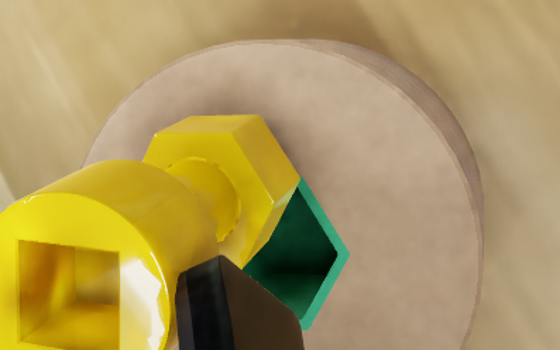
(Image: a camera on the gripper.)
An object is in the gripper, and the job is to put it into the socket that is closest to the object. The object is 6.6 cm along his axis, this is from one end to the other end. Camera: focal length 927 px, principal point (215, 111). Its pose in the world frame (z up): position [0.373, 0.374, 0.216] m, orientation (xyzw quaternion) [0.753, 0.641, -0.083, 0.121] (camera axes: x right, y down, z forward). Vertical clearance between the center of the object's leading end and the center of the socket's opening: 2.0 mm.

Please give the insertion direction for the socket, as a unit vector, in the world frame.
[0.00, 0.00, -1.00]
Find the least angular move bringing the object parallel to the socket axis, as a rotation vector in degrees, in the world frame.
[-4, -5, 0]
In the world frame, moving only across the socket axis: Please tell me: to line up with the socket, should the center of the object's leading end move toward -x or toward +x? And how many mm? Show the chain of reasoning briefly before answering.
Move to the right ≈ 6.1 mm, along [0.17, 0.99, 0.00]
Move toward the bottom of the picture ≈ 14.9 mm, along [0.99, -0.17, 0.00]
x: 6.1 × 0.17 + 14.9 × 0.99 = 15.8 mm
=> 15.8 mm +x
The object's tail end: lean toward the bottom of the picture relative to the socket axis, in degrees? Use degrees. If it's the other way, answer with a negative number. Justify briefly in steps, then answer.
Leading end at (229, 177)
50 mm back along its center line: (121, 260)
If it were straight, that would be at (136, 228)
The difference has a component of 33.5 px toward the bottom of the picture
At about 6.83 px/mm, that's 33.5 / 6.83 = 4.9 mm
Its tail end leans asin(4.9 / 50) = 6° that way, so its leading end points toward the top of the picture
=> +6
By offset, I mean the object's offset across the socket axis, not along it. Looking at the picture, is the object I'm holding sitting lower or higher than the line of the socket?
higher
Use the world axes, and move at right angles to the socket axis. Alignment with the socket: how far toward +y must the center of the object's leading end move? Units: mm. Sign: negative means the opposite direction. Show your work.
Move to the right ≈ 6.1 mm, along [0.17, 0.99, 0.00]
Move toward the bottom of the picture ≈ 14.9 mm, along [0.99, -0.17, 0.00]
y: 6.1 × 0.99 + 14.9 × -0.17 = 3.5 mm
=> +3.5
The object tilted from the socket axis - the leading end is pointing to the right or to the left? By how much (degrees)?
3° right
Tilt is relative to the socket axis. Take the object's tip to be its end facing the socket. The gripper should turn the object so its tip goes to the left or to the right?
So the tip goes to the left.
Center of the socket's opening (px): (261, 253)
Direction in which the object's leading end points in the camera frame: [0.33, -0.17, 0.93]
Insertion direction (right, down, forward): [0.28, -0.08, 0.96]
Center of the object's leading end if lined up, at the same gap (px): (259, 255)
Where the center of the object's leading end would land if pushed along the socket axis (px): (232, 176)
